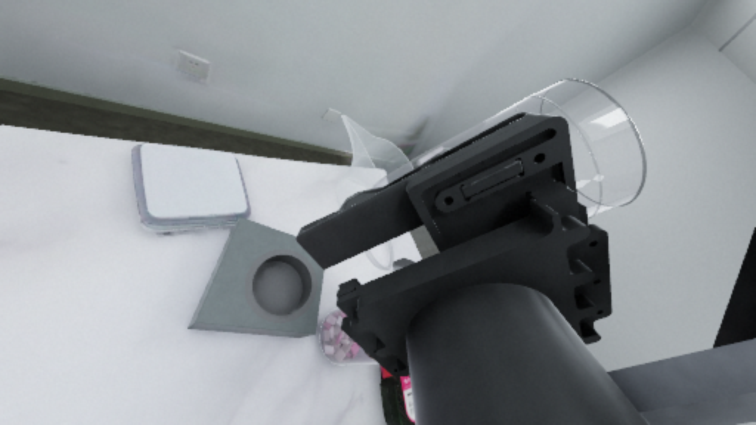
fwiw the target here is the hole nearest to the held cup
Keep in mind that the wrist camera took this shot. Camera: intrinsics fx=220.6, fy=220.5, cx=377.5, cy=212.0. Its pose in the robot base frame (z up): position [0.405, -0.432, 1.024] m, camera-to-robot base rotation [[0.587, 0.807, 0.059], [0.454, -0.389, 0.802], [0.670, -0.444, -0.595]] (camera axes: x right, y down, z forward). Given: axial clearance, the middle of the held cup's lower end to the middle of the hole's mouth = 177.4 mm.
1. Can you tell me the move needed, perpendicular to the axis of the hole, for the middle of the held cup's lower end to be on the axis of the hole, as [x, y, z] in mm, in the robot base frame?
[-3.3, 3.7, 0.0]
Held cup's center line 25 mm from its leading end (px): (398, 224)
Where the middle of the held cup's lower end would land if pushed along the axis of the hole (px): (284, 286)
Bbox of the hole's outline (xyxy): [252, 254, 311, 315]
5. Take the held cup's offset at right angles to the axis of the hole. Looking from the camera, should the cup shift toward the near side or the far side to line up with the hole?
Far side
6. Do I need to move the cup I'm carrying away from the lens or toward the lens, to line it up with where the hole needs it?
I need to move it away from the lens.
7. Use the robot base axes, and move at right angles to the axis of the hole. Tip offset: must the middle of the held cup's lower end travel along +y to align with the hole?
Yes
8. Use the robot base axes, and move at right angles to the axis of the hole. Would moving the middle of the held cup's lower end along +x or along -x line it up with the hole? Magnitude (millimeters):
-x, 3 mm
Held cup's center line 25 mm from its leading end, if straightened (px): (393, 223)
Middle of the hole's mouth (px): (284, 283)
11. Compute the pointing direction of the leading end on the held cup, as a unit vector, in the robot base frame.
[-0.17, -0.31, -0.94]
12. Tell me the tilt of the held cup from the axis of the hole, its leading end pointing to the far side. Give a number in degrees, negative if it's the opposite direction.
-19.2
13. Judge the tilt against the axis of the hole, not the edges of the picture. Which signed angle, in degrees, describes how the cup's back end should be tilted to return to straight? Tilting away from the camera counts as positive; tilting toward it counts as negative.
-19.2°
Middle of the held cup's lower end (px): (372, 235)
